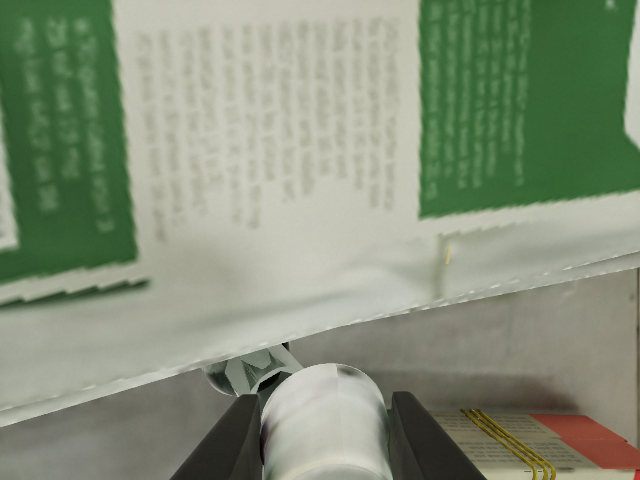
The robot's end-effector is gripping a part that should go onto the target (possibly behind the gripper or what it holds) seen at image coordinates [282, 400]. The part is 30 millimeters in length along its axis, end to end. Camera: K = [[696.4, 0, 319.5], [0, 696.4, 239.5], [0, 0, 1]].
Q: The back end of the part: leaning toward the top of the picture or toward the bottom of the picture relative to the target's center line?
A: down

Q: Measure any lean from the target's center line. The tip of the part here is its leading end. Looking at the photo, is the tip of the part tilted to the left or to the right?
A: To the right.

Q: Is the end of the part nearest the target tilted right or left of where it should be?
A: right

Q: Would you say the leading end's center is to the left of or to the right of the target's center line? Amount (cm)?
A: left, 0.4 cm

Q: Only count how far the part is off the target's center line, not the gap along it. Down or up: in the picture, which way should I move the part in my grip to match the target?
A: down

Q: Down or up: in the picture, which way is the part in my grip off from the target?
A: up
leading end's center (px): (322, 417)
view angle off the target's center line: 28 degrees
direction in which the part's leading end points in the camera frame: [-0.03, -0.22, 0.97]
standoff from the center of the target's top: 4.1 cm
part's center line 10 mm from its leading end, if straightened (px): (343, 443)
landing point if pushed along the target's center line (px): (263, 344)
